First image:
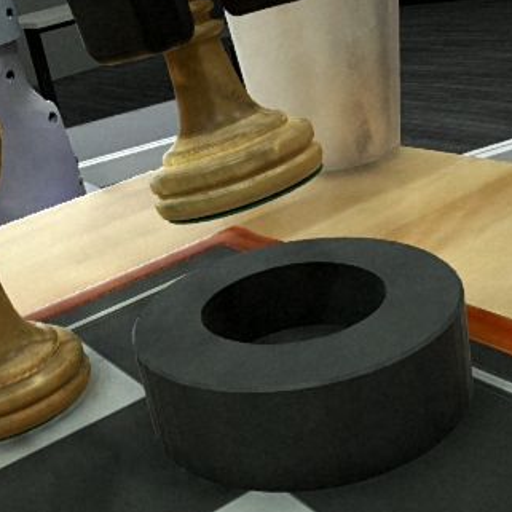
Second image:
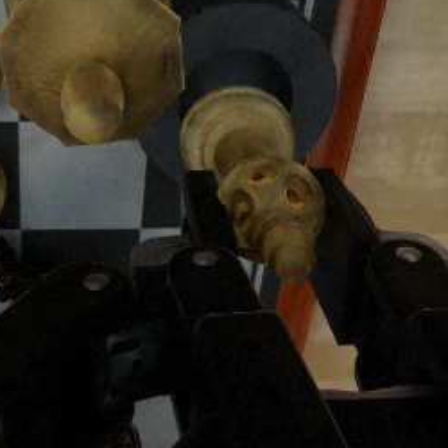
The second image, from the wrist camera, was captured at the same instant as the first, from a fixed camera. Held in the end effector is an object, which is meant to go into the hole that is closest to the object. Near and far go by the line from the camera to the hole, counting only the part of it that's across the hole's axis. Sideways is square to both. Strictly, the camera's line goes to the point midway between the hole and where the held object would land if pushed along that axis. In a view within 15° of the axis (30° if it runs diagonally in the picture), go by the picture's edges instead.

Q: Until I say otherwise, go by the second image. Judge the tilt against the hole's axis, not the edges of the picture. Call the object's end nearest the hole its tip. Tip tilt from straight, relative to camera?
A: 10° away from the camera.

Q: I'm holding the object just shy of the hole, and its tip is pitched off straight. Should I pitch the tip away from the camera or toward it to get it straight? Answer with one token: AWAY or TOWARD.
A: TOWARD

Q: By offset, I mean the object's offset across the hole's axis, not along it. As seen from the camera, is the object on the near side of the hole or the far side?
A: near

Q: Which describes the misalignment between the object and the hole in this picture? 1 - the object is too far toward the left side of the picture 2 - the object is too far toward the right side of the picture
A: 1

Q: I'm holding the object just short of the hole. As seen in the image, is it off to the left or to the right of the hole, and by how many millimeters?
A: To the left, 4 mm

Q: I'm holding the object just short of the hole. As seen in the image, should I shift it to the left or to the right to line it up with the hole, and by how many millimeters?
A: To the right, 4 mm
